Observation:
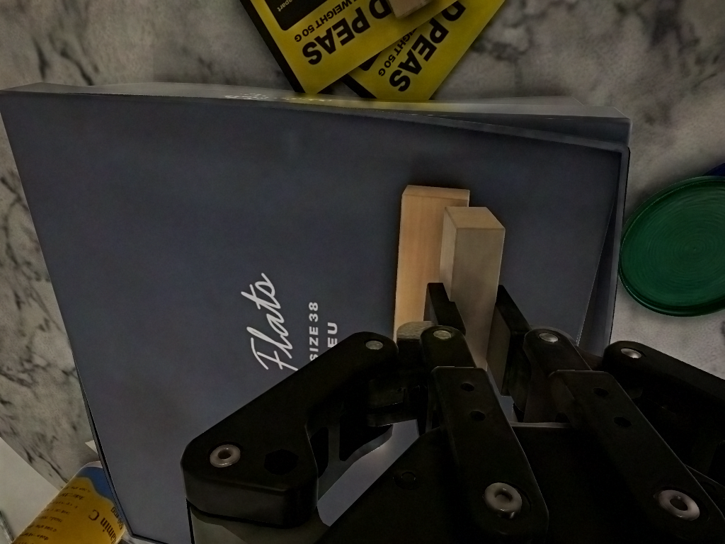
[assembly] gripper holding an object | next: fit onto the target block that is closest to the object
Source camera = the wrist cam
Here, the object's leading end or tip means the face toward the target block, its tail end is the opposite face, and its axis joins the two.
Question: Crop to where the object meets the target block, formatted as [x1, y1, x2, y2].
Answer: [330, 150, 630, 450]
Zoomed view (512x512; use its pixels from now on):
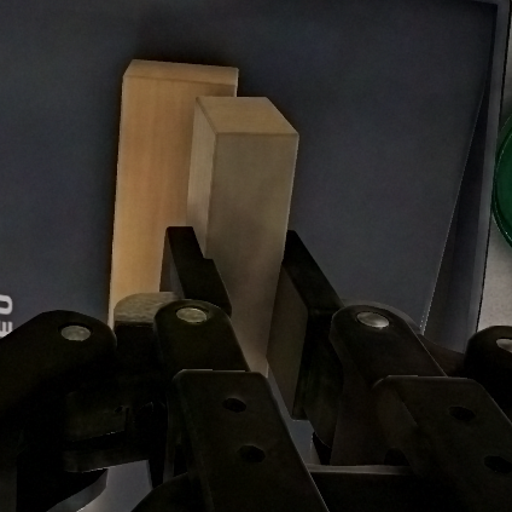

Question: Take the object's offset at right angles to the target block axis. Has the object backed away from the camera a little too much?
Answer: No

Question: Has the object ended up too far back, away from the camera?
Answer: No

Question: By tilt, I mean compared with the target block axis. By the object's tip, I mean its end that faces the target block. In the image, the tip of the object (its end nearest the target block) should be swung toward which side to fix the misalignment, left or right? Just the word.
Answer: right

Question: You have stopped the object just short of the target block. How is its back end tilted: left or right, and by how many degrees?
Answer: Right, 11°

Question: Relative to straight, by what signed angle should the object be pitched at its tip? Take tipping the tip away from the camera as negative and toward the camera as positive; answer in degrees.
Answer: +3°

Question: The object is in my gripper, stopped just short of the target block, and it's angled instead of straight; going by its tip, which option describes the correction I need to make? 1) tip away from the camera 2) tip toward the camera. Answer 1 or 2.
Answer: 2

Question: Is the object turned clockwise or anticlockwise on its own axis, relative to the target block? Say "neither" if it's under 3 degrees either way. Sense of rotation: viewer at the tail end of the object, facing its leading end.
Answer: neither

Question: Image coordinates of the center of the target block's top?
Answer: [165, 232]

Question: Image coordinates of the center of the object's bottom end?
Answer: [215, 263]

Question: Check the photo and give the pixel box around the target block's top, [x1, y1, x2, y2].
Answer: [104, 73, 239, 369]

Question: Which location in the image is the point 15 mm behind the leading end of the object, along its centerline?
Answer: [227, 296]

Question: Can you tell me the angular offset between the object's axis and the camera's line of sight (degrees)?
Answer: 28 degrees

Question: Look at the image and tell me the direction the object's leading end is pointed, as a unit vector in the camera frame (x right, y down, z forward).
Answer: [0.02, -0.38, 0.92]

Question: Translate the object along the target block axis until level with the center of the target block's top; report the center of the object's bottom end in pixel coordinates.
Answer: [218, 232]

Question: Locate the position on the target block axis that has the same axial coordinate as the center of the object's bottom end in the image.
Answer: [158, 263]
